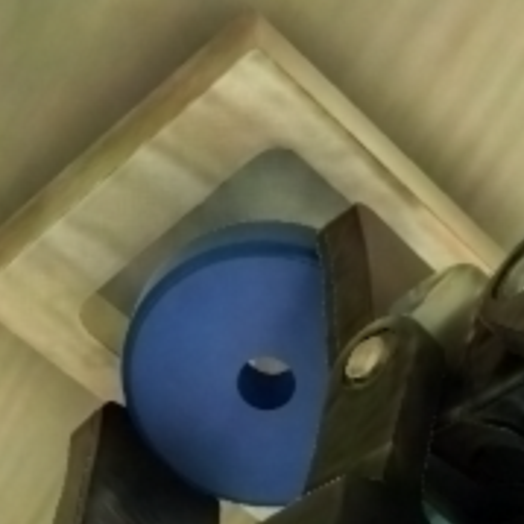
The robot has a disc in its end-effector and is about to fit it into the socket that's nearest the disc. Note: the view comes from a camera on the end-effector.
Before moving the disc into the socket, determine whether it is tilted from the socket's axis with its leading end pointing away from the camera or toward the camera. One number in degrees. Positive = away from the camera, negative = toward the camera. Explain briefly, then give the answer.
Leading end at x=271, y=348
10 mm back along its center line: x=266, y=382
If it were straight, that would be at x=277, y=393
The difference has a component of 11.2 px toward the camera
At about 6.3 px/mm, that's 11.2 / 6.3 = 1.8 mm
Its tail end leans asin(1.8 / 10) = 10° that way, so its leading end points away from the camera
So: 10
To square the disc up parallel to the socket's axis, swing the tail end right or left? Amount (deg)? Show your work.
Leading end at x=271, y=348
10 mm back along its center line: x=266, y=382
If it were straight, that would be at x=277, y=393
The difference has a component of 10.1 px left
At about 7.85 px/mm, that's 10.1 / 7.85 = 1.3 mm
Its tail end leans asin(1.3 / 10) = 7° that way, so its leading end points right
So: 7° right
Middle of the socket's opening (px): x=268, y=313
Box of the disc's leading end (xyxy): [131, 216, 413, 472]
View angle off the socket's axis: 34°
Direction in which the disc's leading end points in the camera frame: [0.06, -0.34, 0.94]
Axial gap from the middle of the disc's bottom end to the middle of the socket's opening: 10.6 mm
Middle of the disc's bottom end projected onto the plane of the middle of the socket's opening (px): x=266, y=304
